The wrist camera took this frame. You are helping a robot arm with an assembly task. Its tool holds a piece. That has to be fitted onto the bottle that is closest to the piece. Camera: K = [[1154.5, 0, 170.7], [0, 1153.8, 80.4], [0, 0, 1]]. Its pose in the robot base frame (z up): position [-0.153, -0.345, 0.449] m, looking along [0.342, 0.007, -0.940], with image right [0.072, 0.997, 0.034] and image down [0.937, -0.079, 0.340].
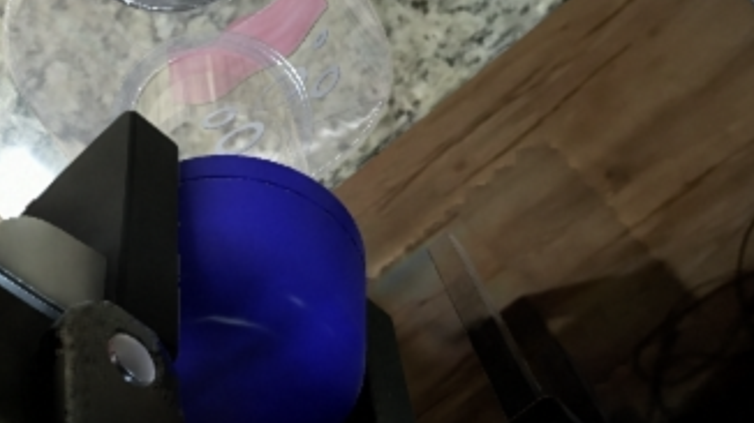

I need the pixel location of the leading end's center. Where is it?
(232, 258)

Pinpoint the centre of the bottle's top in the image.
(220, 184)

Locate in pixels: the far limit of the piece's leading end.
(253, 351)

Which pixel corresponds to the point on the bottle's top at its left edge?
(132, 199)

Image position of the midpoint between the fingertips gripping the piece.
(208, 265)

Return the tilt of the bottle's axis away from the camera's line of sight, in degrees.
25 deg

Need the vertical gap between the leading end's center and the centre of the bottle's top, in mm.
29 mm

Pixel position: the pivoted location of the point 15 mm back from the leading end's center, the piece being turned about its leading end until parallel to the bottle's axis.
(244, 327)

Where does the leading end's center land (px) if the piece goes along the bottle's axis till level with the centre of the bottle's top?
(215, 158)

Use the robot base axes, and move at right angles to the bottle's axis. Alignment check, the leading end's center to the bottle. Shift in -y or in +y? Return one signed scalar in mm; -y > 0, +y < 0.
-1

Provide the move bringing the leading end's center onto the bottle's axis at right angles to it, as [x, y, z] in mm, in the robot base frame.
[4.0, 0.5, 0.0]

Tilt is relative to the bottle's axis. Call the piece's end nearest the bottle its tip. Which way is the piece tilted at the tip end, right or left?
Right

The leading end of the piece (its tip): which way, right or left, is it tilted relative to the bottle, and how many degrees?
Right, 10°

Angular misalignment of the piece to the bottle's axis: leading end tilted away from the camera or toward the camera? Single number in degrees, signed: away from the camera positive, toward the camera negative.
-12

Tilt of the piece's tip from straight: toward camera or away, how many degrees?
Toward, 12°

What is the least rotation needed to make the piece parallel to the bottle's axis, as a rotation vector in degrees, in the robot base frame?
[-9, -13, 0]

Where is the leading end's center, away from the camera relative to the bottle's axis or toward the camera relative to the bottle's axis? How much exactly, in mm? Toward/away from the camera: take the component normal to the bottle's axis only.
toward, 4 mm
